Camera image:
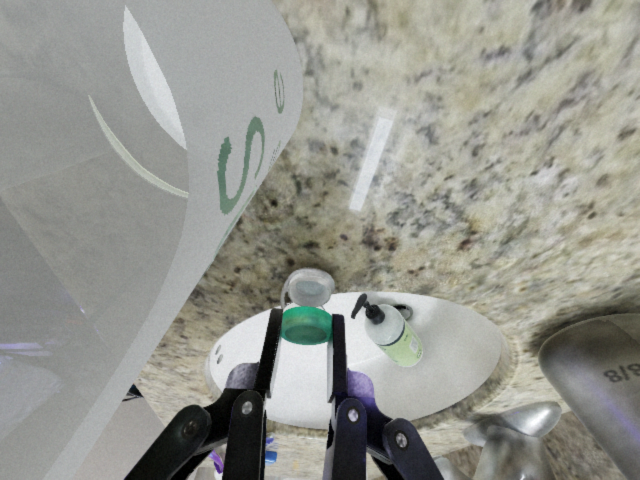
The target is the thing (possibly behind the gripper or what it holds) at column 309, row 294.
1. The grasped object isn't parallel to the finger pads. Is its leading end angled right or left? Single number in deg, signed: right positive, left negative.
0
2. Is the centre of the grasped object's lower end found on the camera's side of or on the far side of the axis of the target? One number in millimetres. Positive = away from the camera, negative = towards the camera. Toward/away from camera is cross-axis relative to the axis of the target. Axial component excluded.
7
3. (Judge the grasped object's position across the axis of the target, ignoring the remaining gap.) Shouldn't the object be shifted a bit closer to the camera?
Yes
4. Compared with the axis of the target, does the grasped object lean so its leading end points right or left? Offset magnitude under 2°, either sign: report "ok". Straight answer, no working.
ok
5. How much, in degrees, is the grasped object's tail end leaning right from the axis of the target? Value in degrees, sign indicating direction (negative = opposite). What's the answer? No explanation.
1
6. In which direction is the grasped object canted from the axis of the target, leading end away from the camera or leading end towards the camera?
Towards
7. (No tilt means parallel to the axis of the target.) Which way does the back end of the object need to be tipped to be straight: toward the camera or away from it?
The back end needs to be tipped toward the camera.
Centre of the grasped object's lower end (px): (307, 319)
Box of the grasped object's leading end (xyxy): [281, 305, 333, 331]
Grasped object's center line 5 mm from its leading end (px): (306, 327)
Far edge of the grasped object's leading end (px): (305, 331)
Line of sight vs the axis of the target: 51°
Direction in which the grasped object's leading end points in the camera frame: [0.03, -0.68, 0.73]
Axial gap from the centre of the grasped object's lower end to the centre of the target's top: 12 mm
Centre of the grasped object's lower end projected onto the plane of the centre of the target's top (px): (308, 302)
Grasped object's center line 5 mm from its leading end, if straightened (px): (306, 327)
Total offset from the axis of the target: 7 mm
